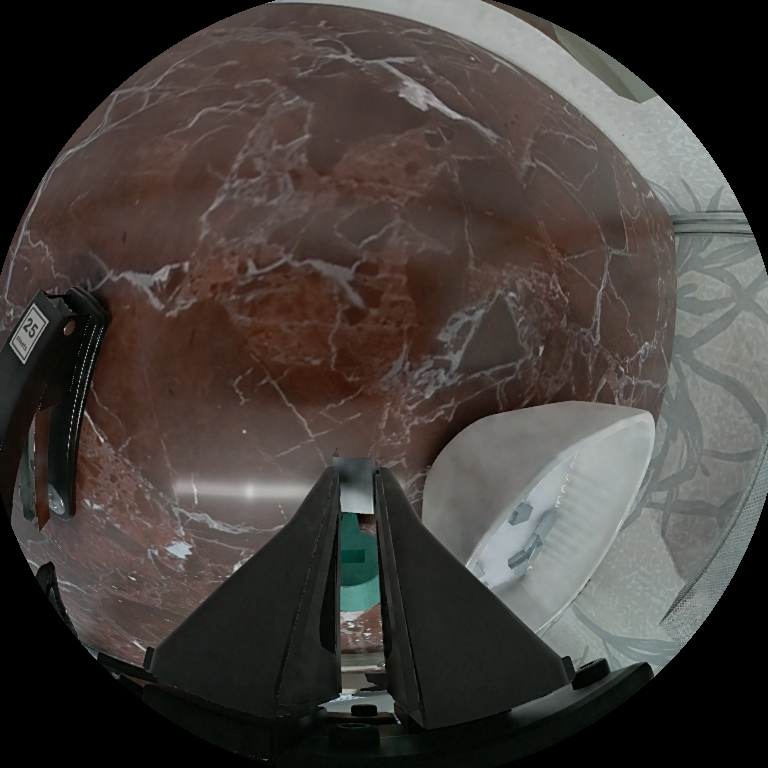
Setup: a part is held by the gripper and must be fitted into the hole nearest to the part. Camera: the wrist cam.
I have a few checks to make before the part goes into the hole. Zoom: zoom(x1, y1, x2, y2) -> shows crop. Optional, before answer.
zoom(300, 420, 480, 600)
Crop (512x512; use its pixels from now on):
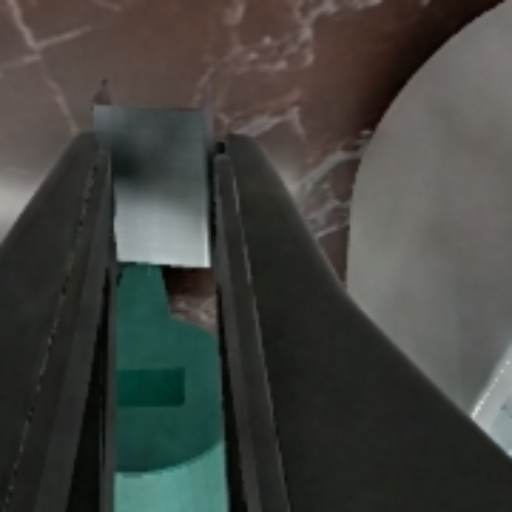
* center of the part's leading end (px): (165, 248)
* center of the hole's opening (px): (136, 387)
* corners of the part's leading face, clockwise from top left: (121, 229), (219, 237), (212, 267), (110, 259)
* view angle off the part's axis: 49.2°
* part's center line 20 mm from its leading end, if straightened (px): (152, 117)
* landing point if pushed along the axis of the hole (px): (184, 408)

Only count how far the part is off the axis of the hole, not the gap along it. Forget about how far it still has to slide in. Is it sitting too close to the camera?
Yes

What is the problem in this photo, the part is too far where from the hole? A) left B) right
B

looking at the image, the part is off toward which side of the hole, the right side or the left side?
the right side

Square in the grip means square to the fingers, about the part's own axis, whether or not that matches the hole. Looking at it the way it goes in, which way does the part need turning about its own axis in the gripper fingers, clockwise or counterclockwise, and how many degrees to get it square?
9.9° counterclockwise

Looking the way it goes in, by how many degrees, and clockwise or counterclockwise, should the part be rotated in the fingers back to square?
It should be rotated 9.9° counterclockwise back to square.

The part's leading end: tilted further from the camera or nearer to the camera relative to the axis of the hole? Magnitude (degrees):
further, 0.3°

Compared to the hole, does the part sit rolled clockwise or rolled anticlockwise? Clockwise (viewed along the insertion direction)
clockwise

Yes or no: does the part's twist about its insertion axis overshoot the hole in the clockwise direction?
Yes

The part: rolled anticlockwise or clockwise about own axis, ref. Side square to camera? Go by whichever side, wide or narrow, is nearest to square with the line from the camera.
clockwise

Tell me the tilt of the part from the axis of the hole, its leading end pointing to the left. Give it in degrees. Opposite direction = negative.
0.6
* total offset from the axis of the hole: 8.7 mm
